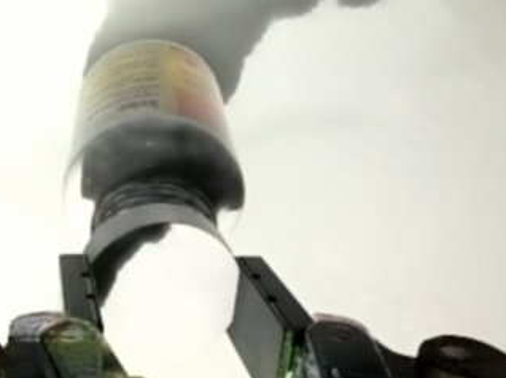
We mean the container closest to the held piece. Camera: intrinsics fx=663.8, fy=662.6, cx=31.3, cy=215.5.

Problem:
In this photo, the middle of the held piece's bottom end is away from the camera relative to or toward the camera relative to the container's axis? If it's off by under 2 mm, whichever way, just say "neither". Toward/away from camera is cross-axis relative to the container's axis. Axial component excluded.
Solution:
toward

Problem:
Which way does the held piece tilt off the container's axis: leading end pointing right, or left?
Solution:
left

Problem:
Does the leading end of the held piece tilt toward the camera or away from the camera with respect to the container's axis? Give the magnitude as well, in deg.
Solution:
away, 12.1°

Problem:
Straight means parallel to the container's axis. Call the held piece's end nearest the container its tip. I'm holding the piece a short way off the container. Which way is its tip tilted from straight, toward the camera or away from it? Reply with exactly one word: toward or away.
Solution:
away
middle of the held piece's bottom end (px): (153, 274)
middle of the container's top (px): (153, 254)
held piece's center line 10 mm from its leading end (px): (161, 293)
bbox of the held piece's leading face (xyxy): [77, 203, 230, 339]
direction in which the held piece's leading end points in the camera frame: [-0.01, -0.39, 0.92]
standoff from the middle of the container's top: 14.2 mm
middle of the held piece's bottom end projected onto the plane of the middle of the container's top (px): (152, 241)
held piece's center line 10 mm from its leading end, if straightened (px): (155, 300)
